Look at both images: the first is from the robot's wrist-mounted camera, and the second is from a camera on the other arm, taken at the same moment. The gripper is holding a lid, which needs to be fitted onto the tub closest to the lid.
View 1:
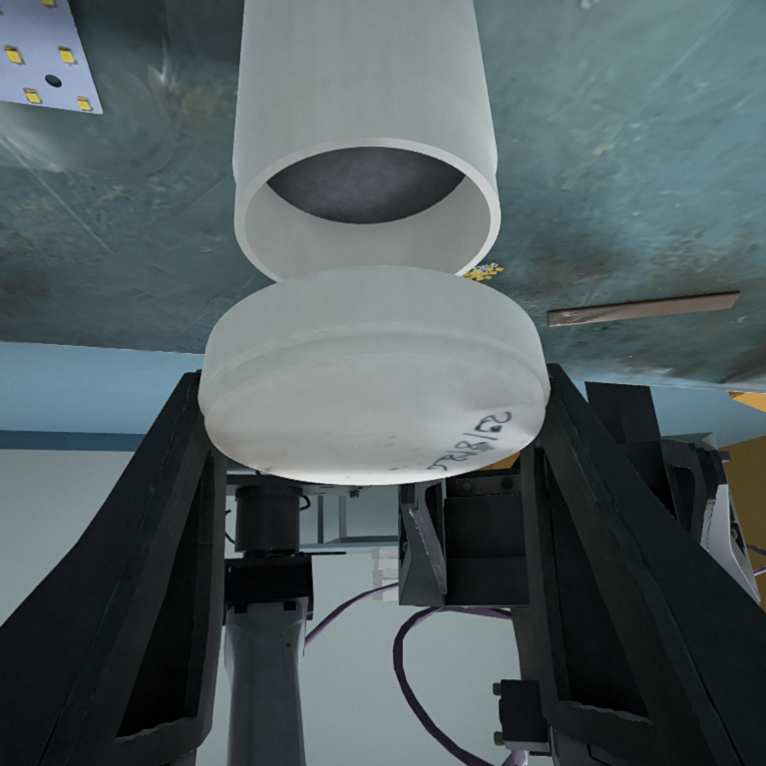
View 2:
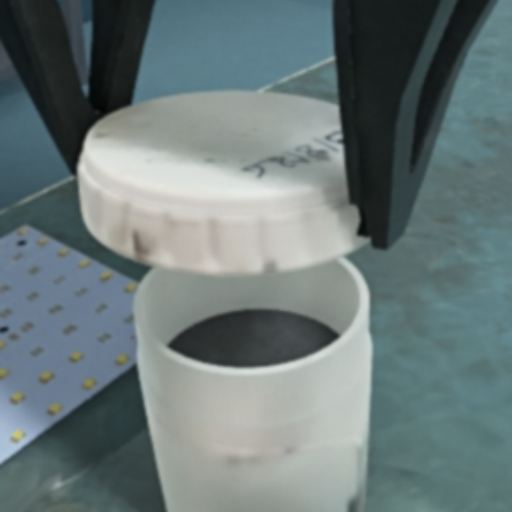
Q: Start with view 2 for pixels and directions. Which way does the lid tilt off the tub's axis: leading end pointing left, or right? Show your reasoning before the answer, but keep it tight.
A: Leading end at (235, 204)
10 mm back along its center line: (235, 159)
If it were straight, that would be at (233, 161)
The difference has a component of 2.2 px right
At about 4.99 px/mm, that's 2.2 / 4.99 = 0.4 mm
Its tail end leans asin(0.4 / 10) = 2° that way, so its leading end points left
Final answer: left

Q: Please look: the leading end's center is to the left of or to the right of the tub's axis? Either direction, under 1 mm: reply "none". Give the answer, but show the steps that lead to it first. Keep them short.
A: Leading end at (235, 204), tub at (250, 296)
Gap along the axis ≈ 26.2 mm
Pushed straight on, it lands at (241, 307)
Its miss has a component of 9.5 px left
Scale that way ≈ 4.48 px/mm
Offset = 9.5 / 4.48 = 2.1 mm
Final answer: left

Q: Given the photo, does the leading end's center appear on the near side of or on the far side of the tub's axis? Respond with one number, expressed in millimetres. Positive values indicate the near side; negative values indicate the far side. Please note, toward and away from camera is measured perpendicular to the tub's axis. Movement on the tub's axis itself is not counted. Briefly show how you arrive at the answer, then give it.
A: View 2: leading end at (235, 204), tub at (250, 296)
View 1: leading end at (374, 365), tub at (368, 238)
Let g be the gap along the axis, d the offset away from view 2's camera, and s the offset to the right in view 2
s ≈ -2.1 mm
In view 2 it looks 18.8 mm out along the axis: 0.81 g + 0.59 d = 18.8
In view 1 it looks 24.0 mm out along the axis: 0.82 g - 0.51 d - 0.28 s = 24.0
Solving: g = 26.1 mm, d = -4.0 mm
Final answer: 4.0

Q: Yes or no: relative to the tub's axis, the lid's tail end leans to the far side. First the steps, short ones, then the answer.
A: If it were straight, the lid would be seen about 60° from end-on
It's seen about 66° from end-on
Its tail end leans 66 - 60 = 6° to the far side, so its leading end points to the near side
Final answer: yes
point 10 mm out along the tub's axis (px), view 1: (370, 281)
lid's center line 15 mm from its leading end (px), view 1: (376, 437)
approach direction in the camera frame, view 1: [-0.04, -0.94, 0.34]
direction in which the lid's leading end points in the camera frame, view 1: [-0.03, -0.89, 0.45]
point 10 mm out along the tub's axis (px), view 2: (248, 259)
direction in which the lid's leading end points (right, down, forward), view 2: [-0.06, 0.93, 0.37]
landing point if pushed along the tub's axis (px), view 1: (369, 251)

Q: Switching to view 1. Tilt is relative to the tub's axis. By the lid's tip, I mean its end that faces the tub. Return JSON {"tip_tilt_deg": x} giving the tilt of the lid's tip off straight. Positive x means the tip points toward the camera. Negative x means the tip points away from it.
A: {"tip_tilt_deg": -6}

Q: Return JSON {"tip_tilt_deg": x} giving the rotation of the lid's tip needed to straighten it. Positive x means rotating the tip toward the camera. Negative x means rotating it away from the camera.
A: {"tip_tilt_deg": 6}
